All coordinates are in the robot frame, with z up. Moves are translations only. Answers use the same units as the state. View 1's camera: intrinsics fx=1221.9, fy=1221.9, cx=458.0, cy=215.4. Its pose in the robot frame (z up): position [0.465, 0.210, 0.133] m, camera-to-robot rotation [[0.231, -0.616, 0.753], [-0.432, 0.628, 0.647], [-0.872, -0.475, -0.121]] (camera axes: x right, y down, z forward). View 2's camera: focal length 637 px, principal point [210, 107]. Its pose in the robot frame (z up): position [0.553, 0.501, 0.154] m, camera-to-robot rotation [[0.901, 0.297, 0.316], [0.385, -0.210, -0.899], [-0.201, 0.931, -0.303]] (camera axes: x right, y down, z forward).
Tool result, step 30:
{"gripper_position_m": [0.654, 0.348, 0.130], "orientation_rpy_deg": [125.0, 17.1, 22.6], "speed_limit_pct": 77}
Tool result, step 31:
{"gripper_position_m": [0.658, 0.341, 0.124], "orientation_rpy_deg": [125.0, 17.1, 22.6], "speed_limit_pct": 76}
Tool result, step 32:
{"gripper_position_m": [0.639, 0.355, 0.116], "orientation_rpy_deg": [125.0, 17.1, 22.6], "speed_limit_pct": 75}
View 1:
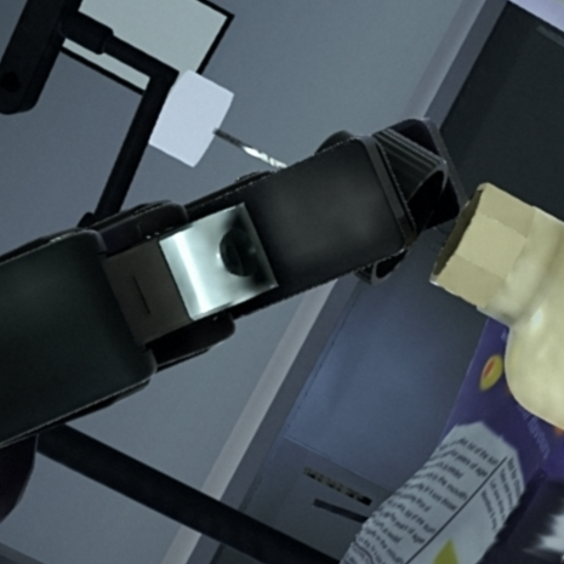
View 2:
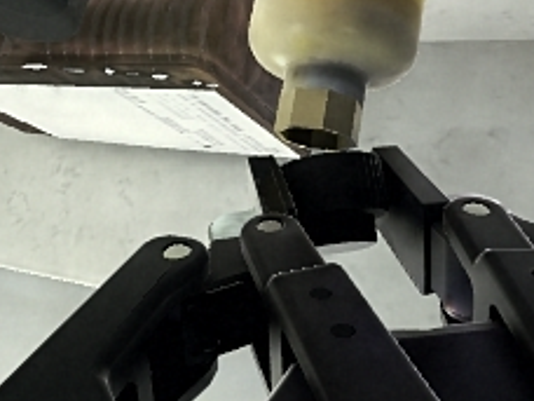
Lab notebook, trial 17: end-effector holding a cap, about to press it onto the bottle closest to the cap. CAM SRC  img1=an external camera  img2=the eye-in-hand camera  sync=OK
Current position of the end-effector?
[0.639, 0.355, 0.116]
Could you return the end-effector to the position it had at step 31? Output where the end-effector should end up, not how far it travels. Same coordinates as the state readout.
[0.658, 0.341, 0.124]
